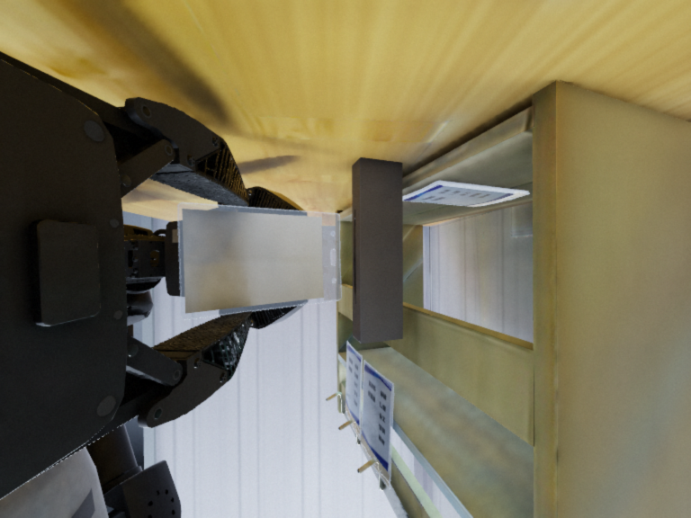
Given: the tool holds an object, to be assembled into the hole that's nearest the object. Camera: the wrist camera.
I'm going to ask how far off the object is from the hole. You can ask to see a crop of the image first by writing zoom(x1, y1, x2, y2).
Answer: zoom(190, 130, 470, 410)
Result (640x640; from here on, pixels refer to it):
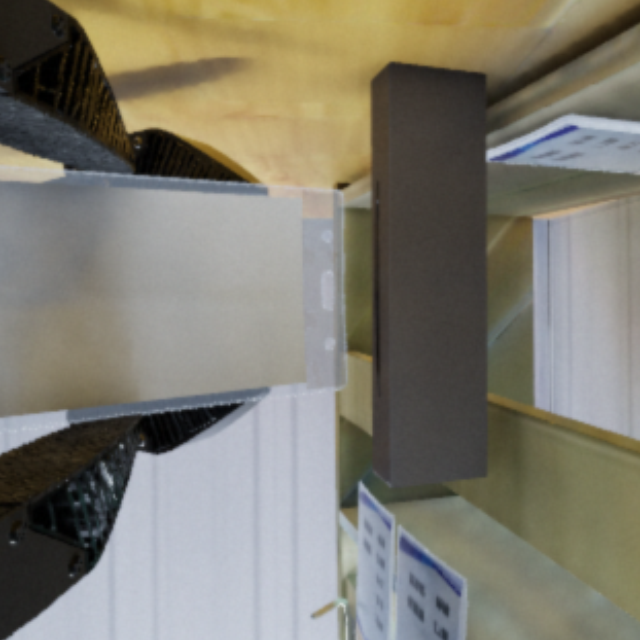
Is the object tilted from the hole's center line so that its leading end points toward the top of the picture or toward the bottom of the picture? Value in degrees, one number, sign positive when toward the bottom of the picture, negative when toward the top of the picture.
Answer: -1
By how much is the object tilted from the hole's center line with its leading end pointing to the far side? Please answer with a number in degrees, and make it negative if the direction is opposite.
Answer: 12
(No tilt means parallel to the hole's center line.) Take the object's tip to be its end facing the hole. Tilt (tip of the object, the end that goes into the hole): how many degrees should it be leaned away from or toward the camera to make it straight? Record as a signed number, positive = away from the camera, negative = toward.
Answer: -12°
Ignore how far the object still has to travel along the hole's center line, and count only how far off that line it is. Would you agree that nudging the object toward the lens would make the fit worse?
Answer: Yes
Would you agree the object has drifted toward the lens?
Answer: Yes
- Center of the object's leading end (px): (345, 289)
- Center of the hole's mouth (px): (377, 288)
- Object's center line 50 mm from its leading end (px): (215, 293)
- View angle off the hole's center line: 69°
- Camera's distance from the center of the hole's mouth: 25.1 cm
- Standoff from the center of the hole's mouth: 21.0 mm
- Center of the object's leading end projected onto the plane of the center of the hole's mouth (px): (396, 289)
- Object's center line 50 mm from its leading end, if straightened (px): (209, 290)
